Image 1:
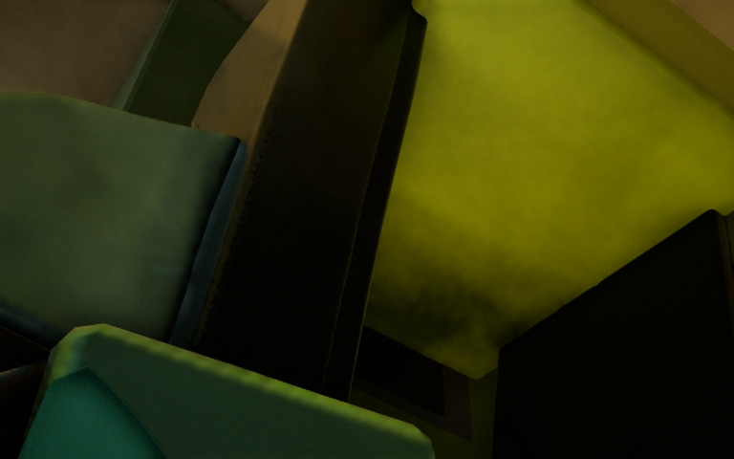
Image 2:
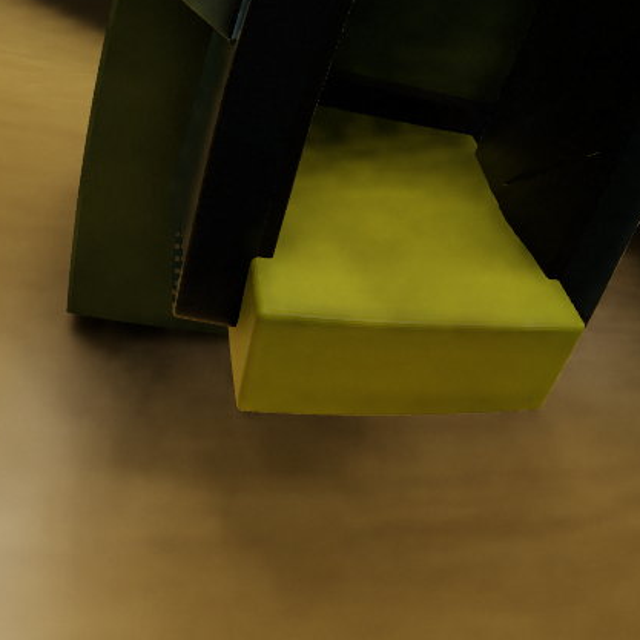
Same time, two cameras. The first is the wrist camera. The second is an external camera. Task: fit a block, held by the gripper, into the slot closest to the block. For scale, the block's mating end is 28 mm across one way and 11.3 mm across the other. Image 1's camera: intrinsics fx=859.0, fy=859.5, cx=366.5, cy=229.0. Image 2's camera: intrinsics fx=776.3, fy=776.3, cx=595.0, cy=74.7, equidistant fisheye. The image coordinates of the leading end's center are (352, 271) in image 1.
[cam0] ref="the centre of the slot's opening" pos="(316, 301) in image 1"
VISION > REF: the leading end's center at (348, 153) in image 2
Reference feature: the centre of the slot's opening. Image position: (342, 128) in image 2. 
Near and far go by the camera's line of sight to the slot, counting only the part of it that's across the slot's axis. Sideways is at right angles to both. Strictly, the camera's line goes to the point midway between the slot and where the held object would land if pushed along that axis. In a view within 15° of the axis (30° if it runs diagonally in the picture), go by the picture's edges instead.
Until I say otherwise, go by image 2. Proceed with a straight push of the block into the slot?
No. Swing the block's tail end 3.9° away from the camera, pivoting on its leading end. Then push it straight in.

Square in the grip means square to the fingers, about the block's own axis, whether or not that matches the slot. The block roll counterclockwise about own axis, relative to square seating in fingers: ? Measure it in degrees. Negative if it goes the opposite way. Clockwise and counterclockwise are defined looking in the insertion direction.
2.6

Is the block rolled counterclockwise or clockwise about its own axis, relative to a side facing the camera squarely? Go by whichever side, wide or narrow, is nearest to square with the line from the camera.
Clockwise
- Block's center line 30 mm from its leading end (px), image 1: (612, 36)
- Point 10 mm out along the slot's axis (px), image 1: (381, 235)
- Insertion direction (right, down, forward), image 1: [-0.58, 0.60, 0.55]
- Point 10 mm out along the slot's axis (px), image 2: (356, 182)
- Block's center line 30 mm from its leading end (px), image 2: (412, 350)
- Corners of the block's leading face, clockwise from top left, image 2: (240, 86), (474, 133), (442, 209), (218, 174)
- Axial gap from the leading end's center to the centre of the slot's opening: 5.4 mm
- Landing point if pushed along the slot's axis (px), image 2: (341, 125)
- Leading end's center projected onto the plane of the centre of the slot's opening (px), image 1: (318, 305)

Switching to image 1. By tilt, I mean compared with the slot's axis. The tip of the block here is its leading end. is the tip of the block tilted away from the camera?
yes

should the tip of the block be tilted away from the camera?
no

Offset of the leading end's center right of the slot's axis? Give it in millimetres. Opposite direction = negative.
0.4
